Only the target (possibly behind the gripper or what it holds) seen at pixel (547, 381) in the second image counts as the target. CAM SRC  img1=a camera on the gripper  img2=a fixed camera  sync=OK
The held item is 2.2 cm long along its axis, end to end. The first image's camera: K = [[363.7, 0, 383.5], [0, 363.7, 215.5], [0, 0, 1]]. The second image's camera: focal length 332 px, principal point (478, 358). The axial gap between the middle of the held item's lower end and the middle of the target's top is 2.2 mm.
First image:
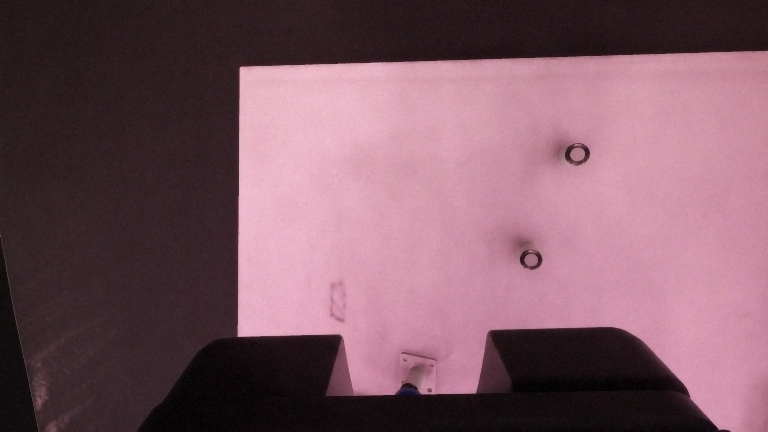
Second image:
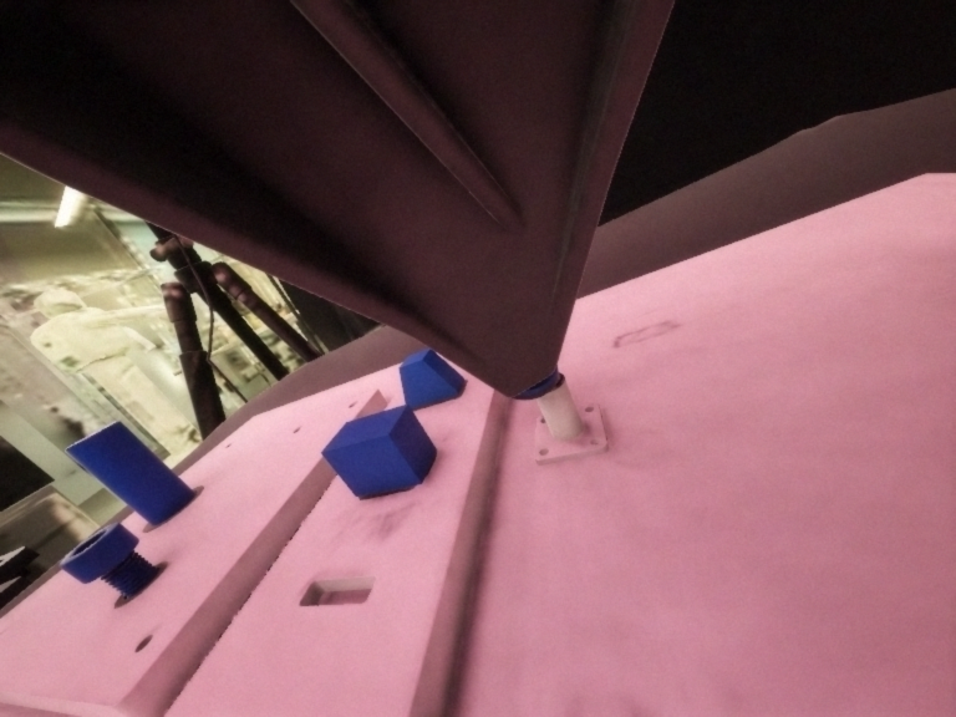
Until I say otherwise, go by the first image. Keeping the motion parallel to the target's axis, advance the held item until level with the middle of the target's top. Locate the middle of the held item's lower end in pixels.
(409, 401)

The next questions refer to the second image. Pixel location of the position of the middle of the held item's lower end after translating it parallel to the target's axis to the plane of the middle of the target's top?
(531, 386)

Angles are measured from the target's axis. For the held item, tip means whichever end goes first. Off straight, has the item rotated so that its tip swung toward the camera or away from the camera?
Away from the camera

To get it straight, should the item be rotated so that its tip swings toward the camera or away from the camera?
Toward the camera

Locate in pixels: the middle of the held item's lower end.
(528, 378)

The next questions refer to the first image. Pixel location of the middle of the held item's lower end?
(408, 404)

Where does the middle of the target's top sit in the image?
(409, 393)

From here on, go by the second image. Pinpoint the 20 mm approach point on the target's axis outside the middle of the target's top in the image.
(515, 306)

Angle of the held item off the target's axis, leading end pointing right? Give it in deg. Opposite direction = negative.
-8

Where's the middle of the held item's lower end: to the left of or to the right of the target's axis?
Left

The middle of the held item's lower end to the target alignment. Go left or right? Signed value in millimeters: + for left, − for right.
-3.8

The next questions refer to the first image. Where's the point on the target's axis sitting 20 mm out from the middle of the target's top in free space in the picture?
(396, 423)

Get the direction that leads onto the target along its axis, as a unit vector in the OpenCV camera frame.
[0.30, -0.10, 0.95]
